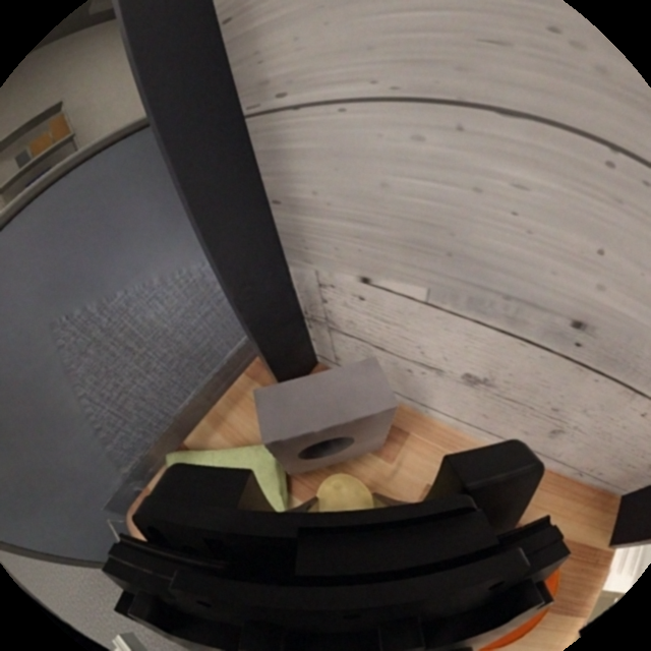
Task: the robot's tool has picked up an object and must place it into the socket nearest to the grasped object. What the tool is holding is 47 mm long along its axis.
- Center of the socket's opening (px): (326, 449)
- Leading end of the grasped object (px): (334, 474)
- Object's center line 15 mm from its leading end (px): (342, 498)
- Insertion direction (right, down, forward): [-0.28, -0.70, 0.66]
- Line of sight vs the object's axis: 85°
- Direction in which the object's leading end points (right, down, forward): [-0.29, -0.77, 0.57]
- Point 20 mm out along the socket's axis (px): (336, 479)
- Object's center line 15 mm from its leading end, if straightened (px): (342, 498)
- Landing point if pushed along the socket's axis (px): (325, 448)

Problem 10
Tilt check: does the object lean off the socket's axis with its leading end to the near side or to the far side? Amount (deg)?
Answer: 6° to the near side

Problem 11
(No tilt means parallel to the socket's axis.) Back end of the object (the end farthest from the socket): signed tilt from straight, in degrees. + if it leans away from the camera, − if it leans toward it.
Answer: 6°
